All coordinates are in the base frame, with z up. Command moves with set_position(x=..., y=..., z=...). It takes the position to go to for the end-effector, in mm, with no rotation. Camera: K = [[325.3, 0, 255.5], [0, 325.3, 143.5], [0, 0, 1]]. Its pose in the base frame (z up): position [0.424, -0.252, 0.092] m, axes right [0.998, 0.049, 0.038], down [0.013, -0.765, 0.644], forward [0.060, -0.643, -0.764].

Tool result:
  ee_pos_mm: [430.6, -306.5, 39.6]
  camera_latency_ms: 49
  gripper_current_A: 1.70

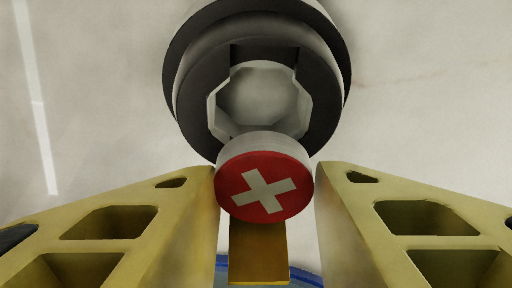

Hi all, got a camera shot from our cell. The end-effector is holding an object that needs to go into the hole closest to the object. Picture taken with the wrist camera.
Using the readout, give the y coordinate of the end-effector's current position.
-306.5 mm

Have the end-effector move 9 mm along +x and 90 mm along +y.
set_position(x=439.6, y=-216.5, z=39.6)

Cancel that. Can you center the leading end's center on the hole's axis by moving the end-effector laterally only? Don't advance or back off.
set_position(x=429.9, y=-298.3, z=39.6)
